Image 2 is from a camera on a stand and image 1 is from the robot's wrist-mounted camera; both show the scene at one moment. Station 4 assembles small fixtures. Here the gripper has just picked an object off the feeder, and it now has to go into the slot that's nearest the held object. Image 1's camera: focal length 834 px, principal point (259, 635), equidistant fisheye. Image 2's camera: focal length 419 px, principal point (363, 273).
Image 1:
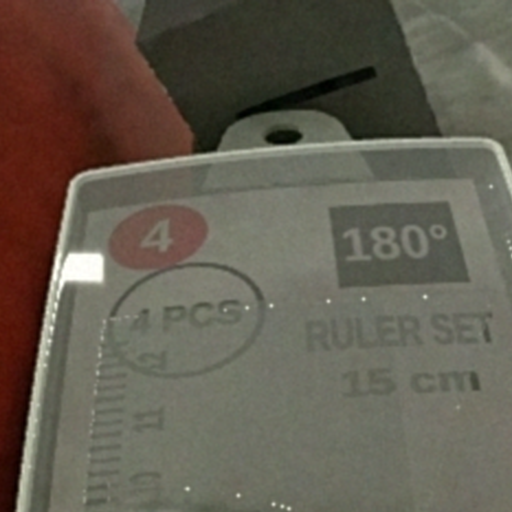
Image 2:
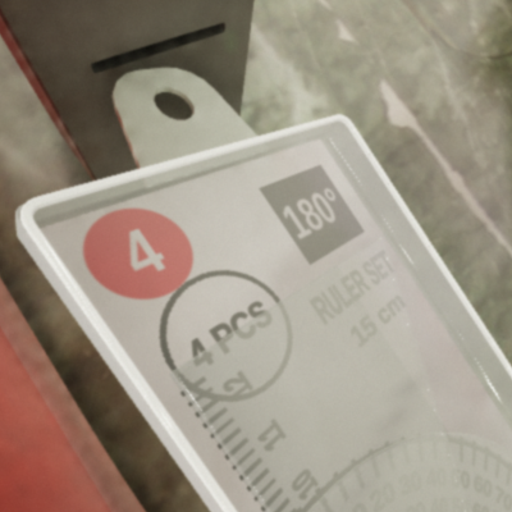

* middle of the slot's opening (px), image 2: (163, 46)
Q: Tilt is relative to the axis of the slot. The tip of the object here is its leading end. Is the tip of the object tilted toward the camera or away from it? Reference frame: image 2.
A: toward
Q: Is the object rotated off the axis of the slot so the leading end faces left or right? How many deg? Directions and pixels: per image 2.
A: right, 0.9 degrees
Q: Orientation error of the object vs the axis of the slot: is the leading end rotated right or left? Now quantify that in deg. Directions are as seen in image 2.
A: right, 0.9 degrees
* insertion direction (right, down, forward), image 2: [-0.57, -0.82, -0.01]
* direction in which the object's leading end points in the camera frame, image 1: [-0.02, -0.93, 0.38]
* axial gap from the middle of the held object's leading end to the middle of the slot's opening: 3.5 mm
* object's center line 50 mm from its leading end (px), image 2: (294, 286)
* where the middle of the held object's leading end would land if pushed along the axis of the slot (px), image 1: (281, 104)
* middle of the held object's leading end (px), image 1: (282, 113)
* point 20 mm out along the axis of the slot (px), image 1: (310, 150)
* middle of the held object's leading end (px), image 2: (150, 70)
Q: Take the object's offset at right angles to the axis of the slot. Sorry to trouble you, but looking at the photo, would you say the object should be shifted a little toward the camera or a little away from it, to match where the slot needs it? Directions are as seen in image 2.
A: away
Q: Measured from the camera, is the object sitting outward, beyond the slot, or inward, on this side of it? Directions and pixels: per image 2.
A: Inward
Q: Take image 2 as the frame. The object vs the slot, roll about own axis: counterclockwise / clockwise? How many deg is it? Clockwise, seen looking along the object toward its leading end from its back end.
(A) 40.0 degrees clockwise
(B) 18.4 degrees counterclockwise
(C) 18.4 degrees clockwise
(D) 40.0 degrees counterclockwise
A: C
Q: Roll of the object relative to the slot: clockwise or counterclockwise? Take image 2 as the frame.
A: clockwise
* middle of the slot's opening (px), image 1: (304, 94)
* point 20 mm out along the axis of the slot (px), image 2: (220, 130)
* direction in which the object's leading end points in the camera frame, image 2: [-0.55, -0.84, -0.03]
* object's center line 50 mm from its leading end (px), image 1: (295, 300)
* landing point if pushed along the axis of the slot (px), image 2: (140, 55)
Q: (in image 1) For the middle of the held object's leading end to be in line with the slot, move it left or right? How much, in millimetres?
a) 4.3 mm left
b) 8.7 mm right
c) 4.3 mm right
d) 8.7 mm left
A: c
